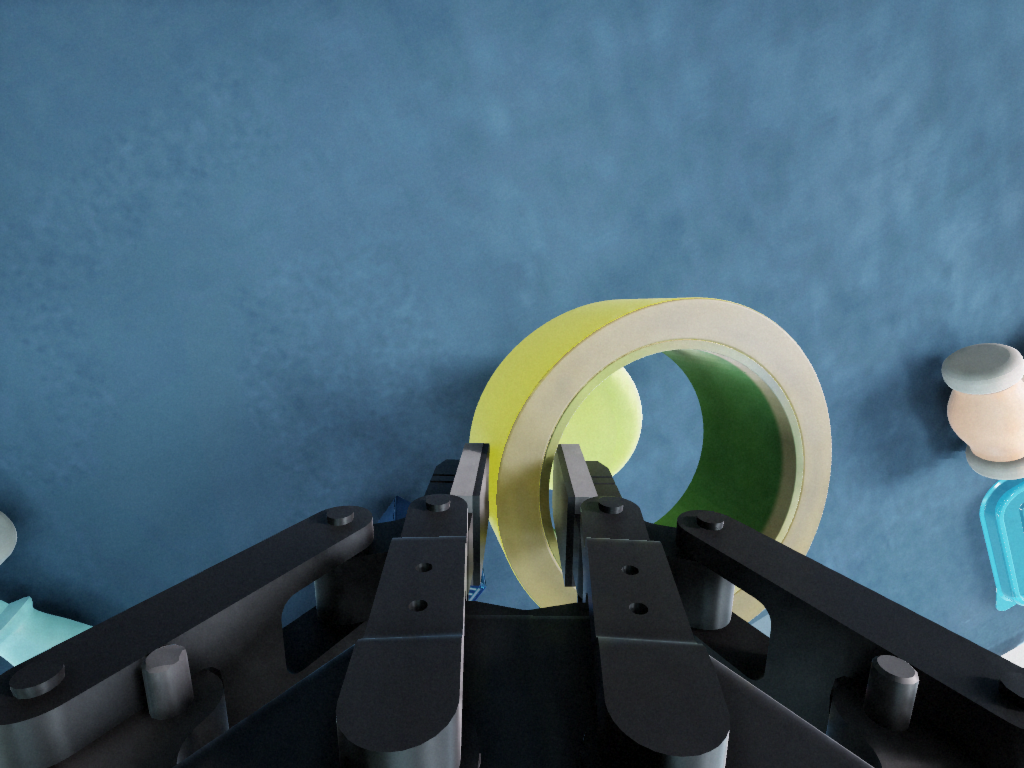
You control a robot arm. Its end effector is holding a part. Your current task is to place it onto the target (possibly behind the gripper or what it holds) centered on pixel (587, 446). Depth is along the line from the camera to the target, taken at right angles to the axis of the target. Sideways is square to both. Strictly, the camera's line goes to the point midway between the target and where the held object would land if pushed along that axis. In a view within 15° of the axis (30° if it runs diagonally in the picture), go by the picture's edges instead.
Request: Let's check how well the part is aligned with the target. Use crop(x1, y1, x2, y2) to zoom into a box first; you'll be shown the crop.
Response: crop(390, 250, 850, 710)
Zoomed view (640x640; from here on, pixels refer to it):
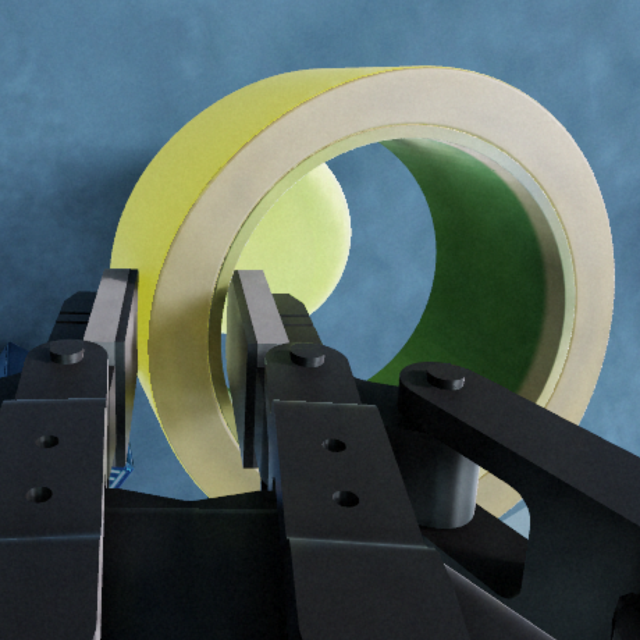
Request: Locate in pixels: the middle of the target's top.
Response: (275, 273)
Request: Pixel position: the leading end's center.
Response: (306, 265)
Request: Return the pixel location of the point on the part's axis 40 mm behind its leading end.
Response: (380, 310)
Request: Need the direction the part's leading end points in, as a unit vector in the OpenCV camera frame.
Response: [-0.22, -0.14, 0.97]
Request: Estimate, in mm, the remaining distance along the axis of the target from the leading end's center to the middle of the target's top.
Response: 9.5 mm
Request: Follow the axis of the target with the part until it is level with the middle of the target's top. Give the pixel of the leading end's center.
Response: (294, 251)
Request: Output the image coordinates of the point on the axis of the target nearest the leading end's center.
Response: (285, 288)
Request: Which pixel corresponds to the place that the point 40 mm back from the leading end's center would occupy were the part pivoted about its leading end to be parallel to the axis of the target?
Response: (369, 341)
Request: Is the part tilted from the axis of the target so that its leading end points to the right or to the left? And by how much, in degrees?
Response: Left, 8.4°
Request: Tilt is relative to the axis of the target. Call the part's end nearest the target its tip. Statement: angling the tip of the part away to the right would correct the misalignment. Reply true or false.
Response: true
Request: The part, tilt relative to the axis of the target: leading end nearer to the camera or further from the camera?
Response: Further
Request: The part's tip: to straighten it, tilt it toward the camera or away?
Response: Toward, by 6.3°.
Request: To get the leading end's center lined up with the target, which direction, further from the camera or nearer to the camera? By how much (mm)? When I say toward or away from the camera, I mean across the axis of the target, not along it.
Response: Further, 1.8 mm
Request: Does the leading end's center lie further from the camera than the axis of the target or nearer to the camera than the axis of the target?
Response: Nearer
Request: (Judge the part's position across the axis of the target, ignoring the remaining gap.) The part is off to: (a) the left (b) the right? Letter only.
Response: b
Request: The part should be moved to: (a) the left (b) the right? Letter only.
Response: a
